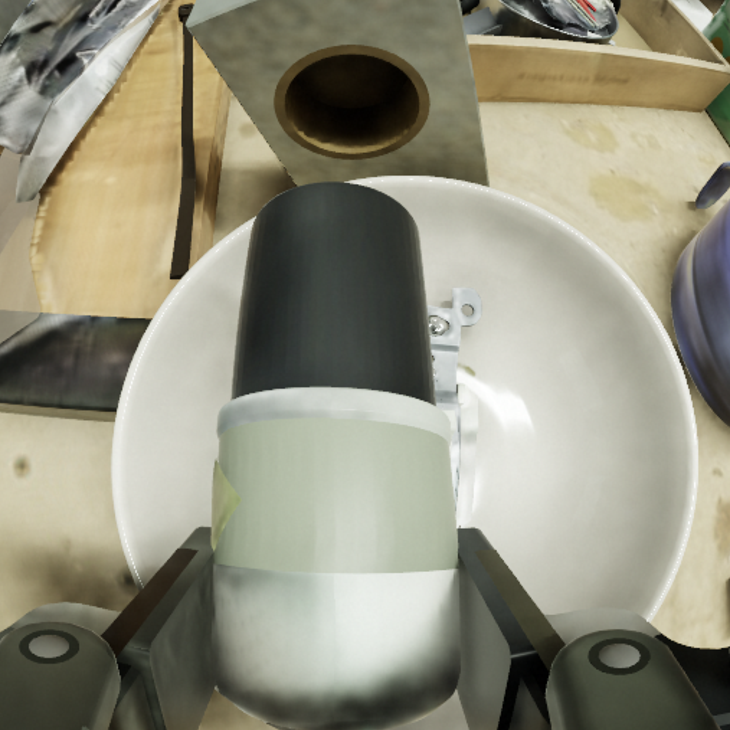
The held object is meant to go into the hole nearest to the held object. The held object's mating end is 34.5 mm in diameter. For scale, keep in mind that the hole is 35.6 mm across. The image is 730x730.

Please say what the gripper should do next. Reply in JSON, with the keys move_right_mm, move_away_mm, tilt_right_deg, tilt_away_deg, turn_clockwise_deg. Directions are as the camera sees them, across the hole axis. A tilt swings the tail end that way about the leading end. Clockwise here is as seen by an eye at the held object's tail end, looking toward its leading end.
{"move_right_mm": 4.1, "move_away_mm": 3.4, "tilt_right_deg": 0, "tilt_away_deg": 5, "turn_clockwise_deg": 0}

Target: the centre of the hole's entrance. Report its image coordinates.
[352, 108]

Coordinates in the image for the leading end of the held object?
[334, 235]

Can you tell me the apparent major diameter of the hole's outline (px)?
135

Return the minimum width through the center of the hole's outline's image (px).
99

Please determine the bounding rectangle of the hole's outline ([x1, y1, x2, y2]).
[284, 54, 419, 153]

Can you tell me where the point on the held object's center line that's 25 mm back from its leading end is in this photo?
[333, 348]

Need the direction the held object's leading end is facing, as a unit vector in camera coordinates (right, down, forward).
[0.00, -0.85, 0.53]

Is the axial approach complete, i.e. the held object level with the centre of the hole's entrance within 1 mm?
no

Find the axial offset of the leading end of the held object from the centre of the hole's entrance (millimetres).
42

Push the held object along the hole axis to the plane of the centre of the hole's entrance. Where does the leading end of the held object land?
[336, 98]
